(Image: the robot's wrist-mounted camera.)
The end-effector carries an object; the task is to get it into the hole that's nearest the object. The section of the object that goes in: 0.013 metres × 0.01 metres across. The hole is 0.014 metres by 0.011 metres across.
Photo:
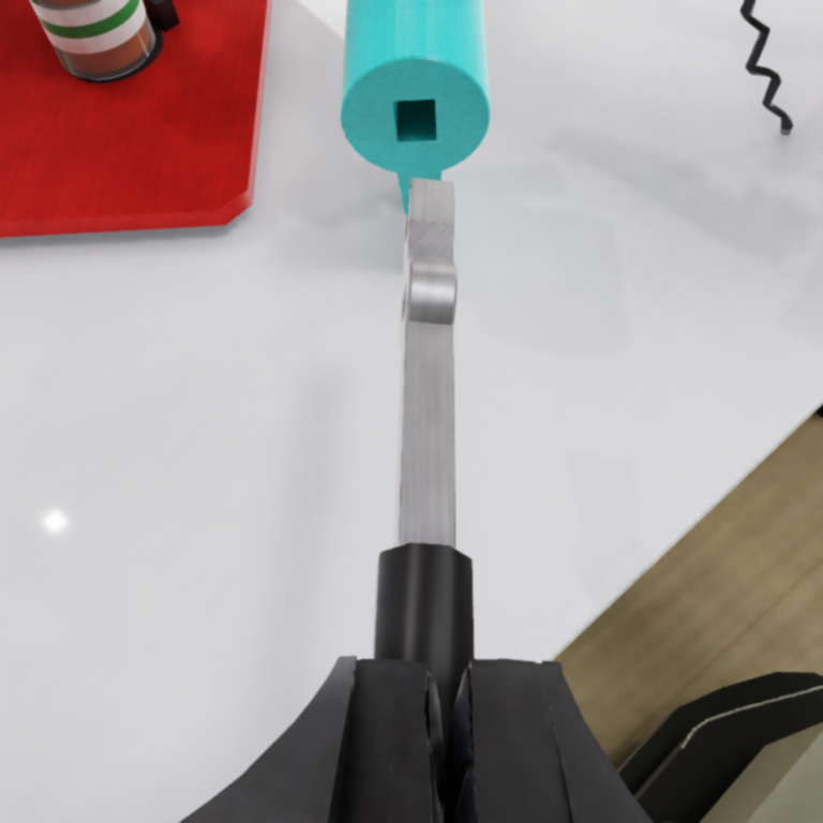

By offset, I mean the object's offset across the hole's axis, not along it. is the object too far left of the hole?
no
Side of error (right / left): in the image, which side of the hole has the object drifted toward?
Right
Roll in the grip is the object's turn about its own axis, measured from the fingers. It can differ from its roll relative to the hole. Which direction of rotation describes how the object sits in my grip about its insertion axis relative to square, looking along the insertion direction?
Clockwise
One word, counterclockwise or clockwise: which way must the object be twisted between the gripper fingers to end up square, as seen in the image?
counterclockwise
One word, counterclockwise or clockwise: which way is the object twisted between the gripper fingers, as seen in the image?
clockwise
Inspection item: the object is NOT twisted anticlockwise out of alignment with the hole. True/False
True
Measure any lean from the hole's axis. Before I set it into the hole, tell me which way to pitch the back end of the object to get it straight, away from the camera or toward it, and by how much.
Away from the camera by 6°
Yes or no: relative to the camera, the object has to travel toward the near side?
No
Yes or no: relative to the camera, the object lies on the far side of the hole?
No
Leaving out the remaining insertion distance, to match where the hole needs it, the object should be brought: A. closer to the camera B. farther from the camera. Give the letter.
B
